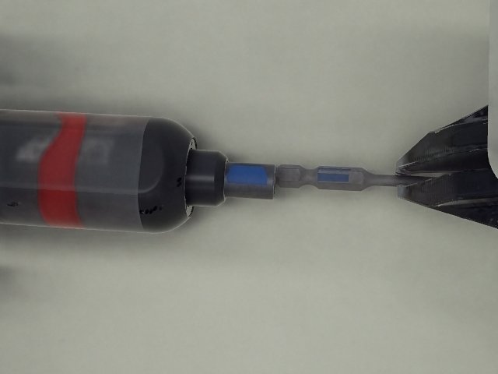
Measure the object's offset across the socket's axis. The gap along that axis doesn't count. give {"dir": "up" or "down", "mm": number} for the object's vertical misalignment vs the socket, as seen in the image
{"dir": "up", "mm": 1.9}
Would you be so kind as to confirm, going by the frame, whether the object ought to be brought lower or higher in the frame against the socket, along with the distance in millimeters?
Lower, 1.9 mm
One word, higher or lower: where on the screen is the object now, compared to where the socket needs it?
higher
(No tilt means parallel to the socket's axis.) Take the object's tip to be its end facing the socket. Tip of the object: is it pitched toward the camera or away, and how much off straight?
Away, 4°
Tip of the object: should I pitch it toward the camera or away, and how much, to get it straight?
Toward, 4°
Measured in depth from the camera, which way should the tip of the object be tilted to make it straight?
Toward the camera
